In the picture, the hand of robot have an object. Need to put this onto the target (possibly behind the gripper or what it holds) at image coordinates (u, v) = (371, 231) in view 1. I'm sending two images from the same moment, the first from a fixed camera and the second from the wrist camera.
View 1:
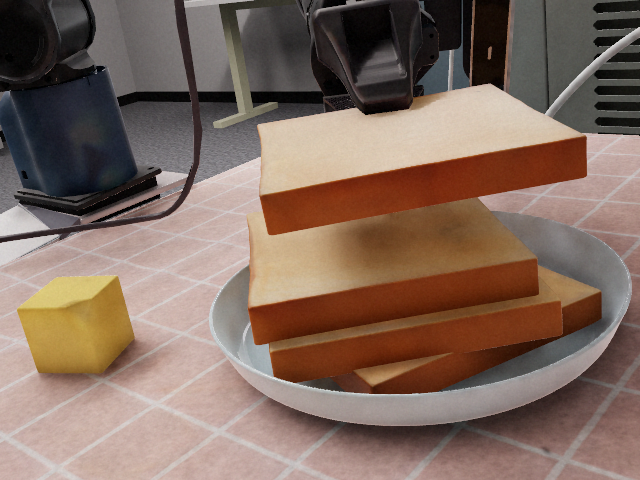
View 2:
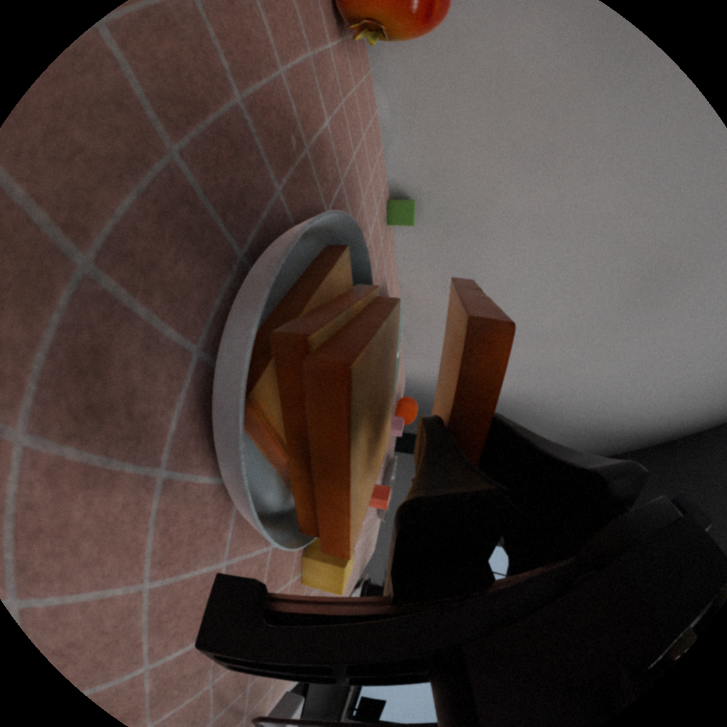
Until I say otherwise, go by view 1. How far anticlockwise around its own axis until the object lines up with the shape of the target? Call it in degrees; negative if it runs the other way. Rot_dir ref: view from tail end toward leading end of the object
1
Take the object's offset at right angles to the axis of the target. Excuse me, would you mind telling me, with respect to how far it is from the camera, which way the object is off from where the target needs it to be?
Too near the camera
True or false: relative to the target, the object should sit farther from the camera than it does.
True
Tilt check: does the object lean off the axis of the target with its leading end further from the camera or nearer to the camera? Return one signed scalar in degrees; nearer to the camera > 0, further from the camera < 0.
0
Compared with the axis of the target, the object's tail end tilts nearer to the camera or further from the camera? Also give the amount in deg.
0 degrees
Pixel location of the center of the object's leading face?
(400, 165)
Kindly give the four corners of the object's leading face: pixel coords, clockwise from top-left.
(263, 155), (493, 114), (590, 178), (268, 237)
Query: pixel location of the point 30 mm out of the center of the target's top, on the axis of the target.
(363, 166)
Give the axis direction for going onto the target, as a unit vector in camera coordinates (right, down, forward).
[0.14, 0.92, 0.36]
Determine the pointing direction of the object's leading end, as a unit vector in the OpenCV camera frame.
[0.16, 0.92, 0.36]
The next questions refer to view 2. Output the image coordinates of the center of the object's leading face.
(441, 394)
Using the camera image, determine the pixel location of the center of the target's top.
(379, 418)
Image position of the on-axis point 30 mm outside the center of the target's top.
(435, 426)
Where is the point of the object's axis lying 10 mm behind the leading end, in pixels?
(459, 396)
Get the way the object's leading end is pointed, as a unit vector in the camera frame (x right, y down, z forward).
[-0.97, -0.13, 0.20]
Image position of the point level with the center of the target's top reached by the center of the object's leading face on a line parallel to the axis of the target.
(384, 386)
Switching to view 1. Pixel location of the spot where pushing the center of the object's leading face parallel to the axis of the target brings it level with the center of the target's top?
(407, 234)
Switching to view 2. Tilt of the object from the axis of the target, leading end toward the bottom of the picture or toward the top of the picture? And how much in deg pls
1 degree up
